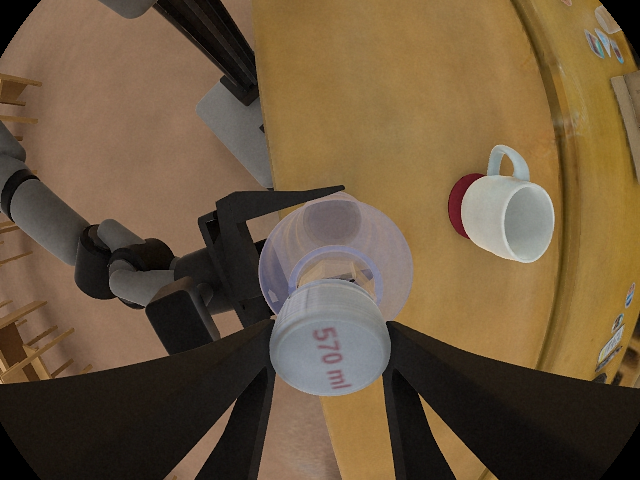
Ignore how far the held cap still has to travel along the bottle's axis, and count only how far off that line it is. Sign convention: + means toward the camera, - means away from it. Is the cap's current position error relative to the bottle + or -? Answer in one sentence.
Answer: The error is -.

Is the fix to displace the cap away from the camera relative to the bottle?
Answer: No

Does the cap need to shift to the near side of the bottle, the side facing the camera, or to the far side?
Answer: near

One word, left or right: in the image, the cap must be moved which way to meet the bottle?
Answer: right

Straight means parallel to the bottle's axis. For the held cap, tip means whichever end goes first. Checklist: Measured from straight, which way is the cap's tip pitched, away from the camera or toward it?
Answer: The tip is pitched 5° toward the camera.

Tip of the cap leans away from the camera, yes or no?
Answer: No
